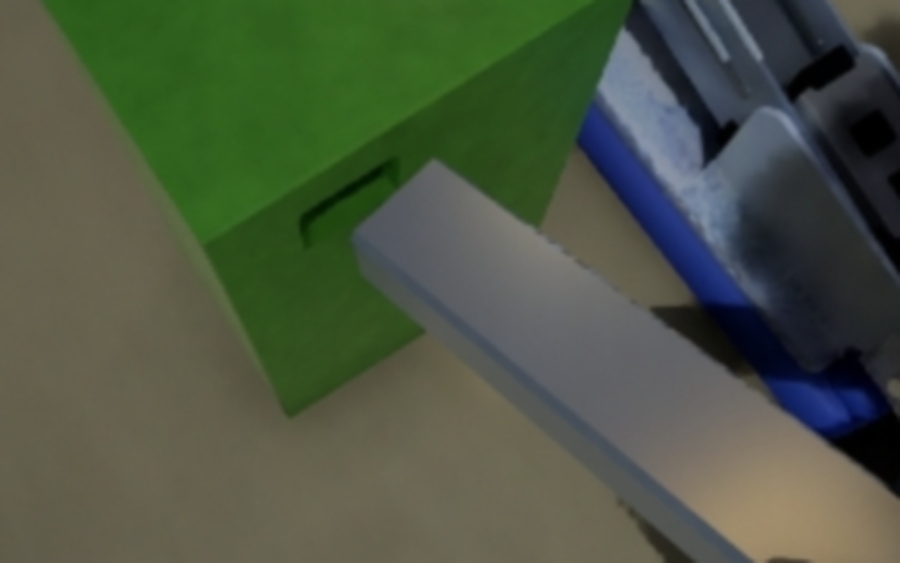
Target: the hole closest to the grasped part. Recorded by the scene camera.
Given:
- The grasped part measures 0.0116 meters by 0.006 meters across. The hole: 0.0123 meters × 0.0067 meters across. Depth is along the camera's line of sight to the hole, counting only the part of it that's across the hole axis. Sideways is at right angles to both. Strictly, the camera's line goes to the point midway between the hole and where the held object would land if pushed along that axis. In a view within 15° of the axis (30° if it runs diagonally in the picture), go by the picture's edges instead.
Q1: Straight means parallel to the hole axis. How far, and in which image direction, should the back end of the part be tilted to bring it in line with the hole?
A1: 14° to the left
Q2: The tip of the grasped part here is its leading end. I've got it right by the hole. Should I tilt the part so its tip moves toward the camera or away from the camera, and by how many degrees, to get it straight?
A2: Tip toward the camera, 11°
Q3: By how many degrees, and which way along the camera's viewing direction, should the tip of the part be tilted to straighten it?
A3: 11° toward the camera
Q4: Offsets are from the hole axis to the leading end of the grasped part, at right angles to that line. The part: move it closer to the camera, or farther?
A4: Farther
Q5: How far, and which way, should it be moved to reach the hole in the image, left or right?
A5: 3.2 mm left
